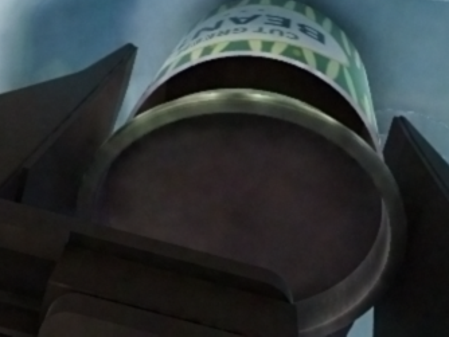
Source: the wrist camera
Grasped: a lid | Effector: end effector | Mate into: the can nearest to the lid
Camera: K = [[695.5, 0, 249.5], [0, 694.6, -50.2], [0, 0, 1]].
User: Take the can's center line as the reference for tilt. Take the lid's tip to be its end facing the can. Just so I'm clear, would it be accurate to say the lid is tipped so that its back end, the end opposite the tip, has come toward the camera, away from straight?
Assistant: No

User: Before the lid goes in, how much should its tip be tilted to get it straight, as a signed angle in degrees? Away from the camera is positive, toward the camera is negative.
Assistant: +14.5°

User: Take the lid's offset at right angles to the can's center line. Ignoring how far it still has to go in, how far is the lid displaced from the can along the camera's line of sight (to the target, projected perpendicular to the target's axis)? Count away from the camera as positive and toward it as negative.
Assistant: -1.1 mm

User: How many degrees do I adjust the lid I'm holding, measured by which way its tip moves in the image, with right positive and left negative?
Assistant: 4.3°

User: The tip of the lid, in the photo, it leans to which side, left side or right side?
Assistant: left

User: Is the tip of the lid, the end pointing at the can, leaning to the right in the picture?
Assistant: No
